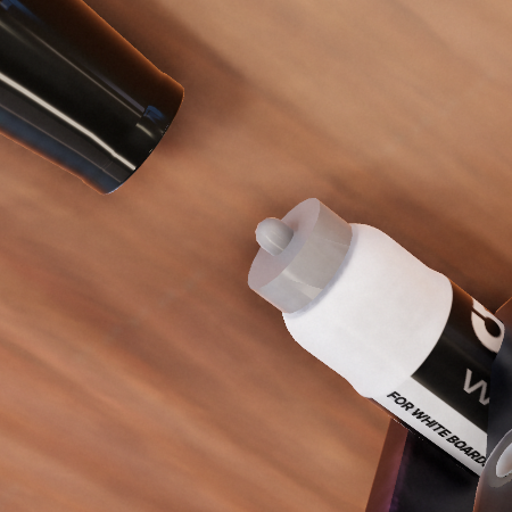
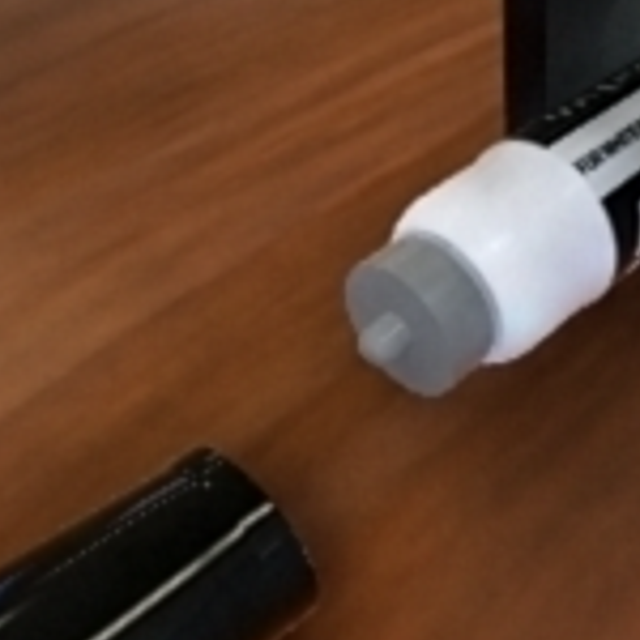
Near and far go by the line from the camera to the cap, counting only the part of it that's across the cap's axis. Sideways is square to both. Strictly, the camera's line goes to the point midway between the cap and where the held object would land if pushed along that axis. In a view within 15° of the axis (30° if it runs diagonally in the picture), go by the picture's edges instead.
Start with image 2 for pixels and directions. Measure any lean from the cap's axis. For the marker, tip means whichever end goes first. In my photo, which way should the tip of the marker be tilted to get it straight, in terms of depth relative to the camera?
Toward the camera
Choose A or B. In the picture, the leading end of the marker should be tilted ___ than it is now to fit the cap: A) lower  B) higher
B
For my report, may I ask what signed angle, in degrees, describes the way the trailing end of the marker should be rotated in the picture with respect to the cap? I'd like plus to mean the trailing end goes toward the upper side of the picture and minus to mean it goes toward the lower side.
-1.9°
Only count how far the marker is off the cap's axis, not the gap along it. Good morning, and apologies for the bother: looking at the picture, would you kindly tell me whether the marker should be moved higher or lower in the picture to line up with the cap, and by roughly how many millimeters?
Lower, by 5.6 mm
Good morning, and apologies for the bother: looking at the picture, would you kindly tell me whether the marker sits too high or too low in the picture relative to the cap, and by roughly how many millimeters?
Too high, by 5.6 mm
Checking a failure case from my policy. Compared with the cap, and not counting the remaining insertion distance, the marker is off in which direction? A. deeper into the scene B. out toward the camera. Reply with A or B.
B
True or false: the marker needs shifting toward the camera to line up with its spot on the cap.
False
